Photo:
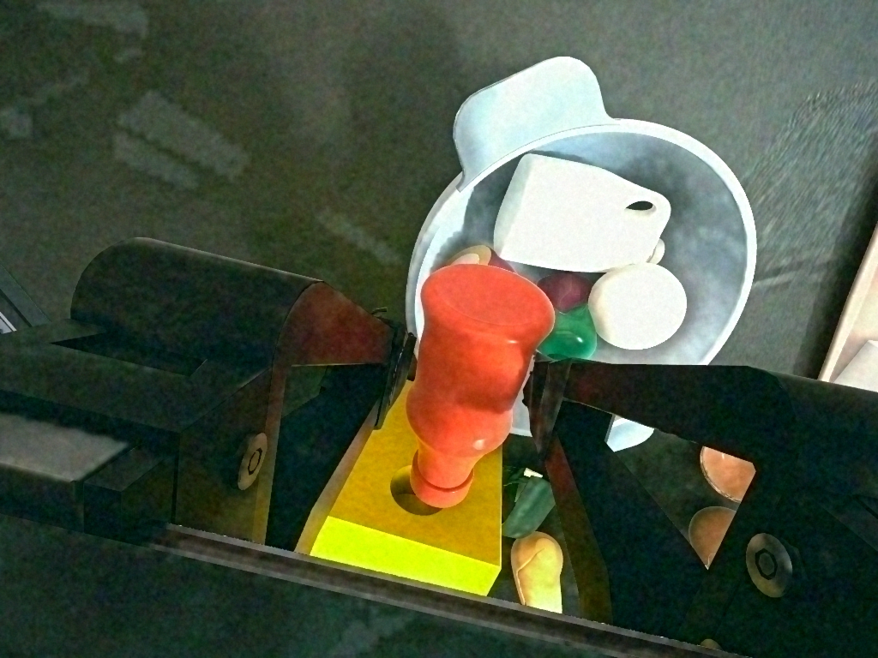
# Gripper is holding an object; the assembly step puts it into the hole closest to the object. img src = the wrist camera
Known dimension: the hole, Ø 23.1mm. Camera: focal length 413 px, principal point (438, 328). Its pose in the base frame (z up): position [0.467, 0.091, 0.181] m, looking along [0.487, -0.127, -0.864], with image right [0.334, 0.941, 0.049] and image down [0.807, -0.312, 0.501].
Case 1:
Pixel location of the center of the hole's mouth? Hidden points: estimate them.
(419, 488)
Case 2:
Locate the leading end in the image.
(439, 481)
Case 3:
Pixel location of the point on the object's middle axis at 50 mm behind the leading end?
(468, 372)
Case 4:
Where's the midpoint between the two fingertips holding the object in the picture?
(469, 356)
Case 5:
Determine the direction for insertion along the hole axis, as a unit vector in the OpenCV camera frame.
[-0.24, 0.85, 0.48]
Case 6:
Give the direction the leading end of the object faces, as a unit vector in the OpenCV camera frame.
[-0.16, 0.80, 0.58]
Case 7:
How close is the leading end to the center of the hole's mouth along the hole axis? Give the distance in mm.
20 mm
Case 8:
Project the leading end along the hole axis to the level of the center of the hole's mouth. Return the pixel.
(425, 518)
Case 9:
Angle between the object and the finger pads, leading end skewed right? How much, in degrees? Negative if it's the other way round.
1
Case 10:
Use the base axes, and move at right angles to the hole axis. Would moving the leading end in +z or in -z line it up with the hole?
-z
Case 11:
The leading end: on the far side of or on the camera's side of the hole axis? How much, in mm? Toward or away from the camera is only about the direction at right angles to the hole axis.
camera's side, 11 mm
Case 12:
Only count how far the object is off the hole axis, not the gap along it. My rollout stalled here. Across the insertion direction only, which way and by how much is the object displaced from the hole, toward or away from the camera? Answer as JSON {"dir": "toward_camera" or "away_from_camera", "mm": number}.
{"dir": "toward_camera", "mm": 11}
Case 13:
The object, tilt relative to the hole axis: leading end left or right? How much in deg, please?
right, 3 deg
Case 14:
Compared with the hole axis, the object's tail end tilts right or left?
left
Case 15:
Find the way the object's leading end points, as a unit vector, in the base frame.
[0.87, -0.47, -0.11]
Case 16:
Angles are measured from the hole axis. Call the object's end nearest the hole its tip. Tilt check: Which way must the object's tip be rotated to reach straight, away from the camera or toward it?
The tip must be rotated 8° toward the camera.
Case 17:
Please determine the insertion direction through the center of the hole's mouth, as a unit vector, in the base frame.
[0.83, -0.55, 0.00]
